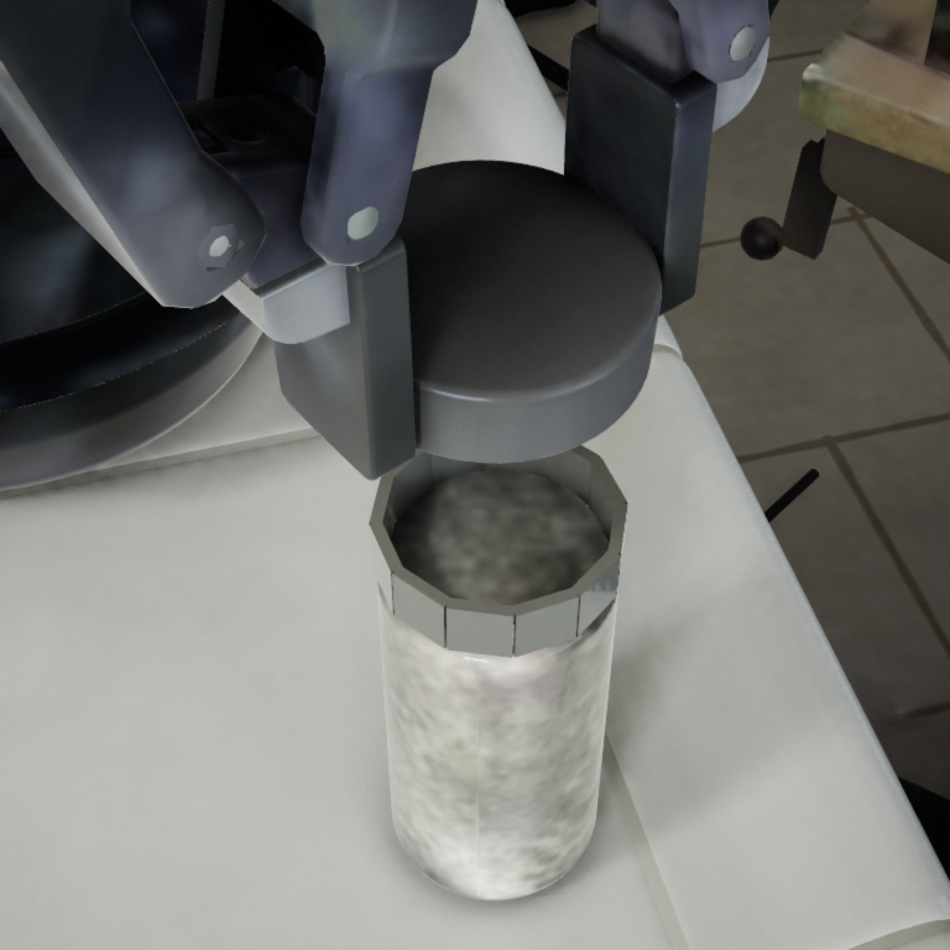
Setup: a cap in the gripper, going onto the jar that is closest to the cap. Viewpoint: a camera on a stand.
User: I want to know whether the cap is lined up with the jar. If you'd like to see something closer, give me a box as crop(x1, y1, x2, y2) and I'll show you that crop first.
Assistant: crop(230, 220, 790, 780)
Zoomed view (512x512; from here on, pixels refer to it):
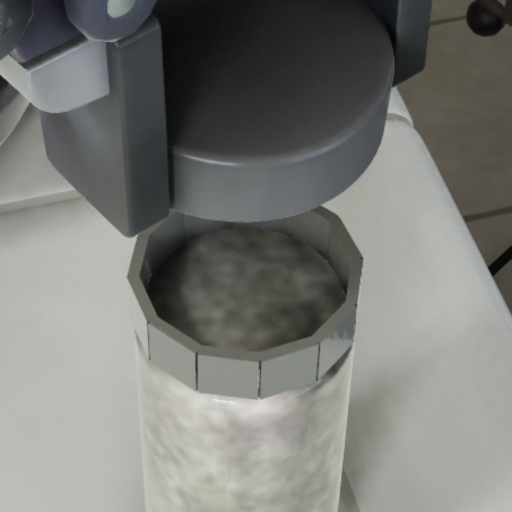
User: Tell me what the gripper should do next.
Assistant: Tilt the cap's tail end 3° to the left and 3° further from the camera, pivoting on its lower end. Move the cap 1.9 mm to the right. Then push it straight on.
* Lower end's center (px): x=235, y=107
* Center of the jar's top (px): x=246, y=266
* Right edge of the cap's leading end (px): x=385, y=113
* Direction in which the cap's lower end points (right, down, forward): [-0.04, 0.63, 0.78]
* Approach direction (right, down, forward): [0.00, 0.67, 0.74]
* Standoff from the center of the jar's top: 36.0 mm
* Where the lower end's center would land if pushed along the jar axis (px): x=234, y=263
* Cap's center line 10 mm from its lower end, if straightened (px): x=235, y=57
